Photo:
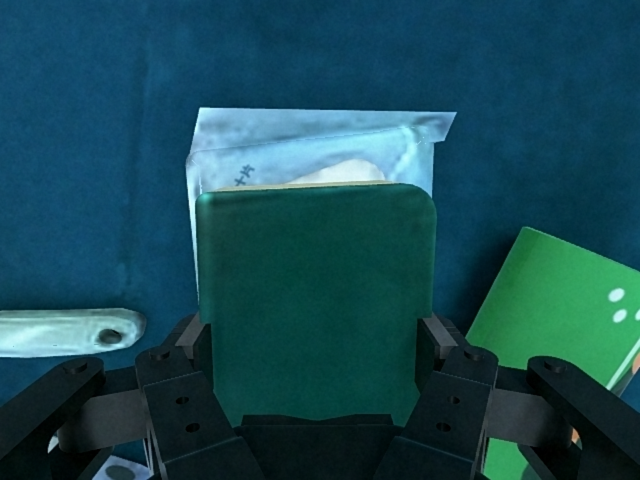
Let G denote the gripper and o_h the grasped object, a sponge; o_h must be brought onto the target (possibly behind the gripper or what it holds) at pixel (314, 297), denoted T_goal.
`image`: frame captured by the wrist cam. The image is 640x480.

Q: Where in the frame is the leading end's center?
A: [311, 312]
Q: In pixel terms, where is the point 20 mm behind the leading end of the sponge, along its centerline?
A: [314, 331]
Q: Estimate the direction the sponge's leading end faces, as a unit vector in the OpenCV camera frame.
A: [-0.07, -0.17, 0.98]
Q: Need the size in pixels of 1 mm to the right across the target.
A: 2.2
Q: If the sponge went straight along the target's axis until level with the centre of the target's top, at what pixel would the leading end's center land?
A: [314, 297]
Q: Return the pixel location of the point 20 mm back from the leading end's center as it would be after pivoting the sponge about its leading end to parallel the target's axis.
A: [307, 332]
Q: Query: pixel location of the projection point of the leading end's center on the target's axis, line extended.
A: [311, 311]
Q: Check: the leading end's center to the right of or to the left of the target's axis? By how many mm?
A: 0.3 mm right
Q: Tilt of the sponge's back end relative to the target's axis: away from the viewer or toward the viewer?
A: Toward
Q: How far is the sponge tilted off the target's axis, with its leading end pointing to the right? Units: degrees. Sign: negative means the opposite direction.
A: -7
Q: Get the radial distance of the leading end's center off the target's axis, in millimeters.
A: 0.4
